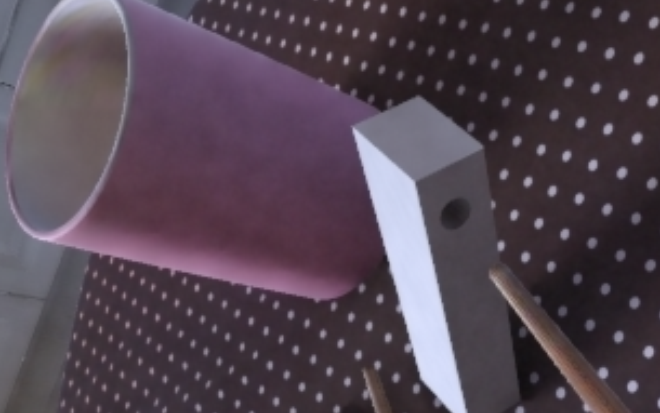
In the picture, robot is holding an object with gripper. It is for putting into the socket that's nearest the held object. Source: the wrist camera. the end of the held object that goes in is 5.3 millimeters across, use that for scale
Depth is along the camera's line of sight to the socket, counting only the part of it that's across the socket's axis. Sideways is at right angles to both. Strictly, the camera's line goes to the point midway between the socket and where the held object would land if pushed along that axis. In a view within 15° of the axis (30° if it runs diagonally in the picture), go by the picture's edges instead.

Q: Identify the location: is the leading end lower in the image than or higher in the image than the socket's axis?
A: Lower
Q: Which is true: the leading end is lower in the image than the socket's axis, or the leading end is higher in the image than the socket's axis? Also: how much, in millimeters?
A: 3.6 mm lower
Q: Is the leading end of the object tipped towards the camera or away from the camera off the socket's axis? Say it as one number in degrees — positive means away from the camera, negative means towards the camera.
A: 6
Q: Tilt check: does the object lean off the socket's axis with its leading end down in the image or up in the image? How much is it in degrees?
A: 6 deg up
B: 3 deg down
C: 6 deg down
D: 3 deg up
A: A
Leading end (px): [497, 270]
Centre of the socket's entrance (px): [455, 214]
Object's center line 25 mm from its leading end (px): [546, 331]
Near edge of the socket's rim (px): [445, 205]
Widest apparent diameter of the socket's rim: 36 px
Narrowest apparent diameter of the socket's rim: 26 px
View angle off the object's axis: 45 deg
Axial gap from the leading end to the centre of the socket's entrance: 21.9 mm
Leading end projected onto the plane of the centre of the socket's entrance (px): [448, 226]
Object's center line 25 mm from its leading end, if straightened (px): [559, 326]
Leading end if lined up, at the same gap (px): [505, 257]
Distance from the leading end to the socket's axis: 3.8 mm
